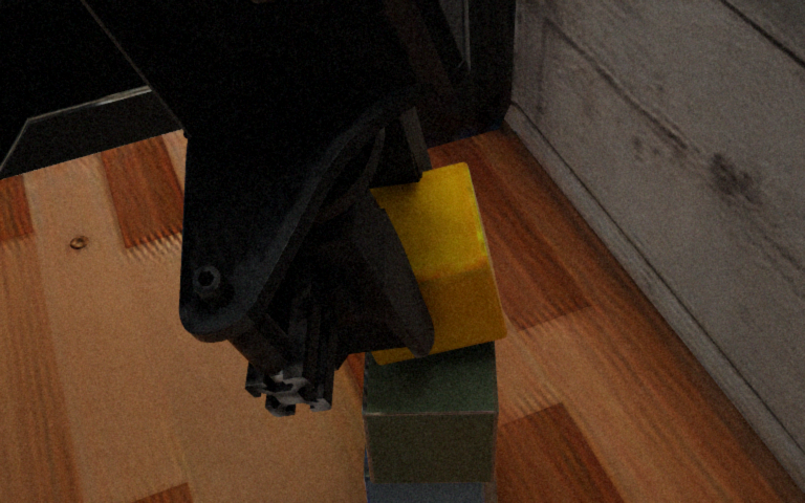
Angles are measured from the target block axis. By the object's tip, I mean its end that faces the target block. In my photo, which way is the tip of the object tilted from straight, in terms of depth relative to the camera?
Away from the camera
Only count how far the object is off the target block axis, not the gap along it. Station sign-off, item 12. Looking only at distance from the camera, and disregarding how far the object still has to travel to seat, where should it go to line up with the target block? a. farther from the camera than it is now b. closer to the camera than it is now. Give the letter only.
b
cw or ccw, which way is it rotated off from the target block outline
ccw
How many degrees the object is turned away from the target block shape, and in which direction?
7° counterclockwise
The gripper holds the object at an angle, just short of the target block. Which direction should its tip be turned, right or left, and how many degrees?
Left, 11 degrees
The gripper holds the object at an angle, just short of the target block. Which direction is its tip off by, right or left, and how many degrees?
Right, 11 degrees
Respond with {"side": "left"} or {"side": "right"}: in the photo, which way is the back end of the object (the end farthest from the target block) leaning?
{"side": "left"}
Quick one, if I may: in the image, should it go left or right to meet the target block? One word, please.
left
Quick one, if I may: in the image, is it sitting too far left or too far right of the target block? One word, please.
right
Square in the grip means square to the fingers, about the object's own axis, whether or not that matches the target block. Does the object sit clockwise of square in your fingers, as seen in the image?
No
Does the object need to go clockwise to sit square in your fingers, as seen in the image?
Yes
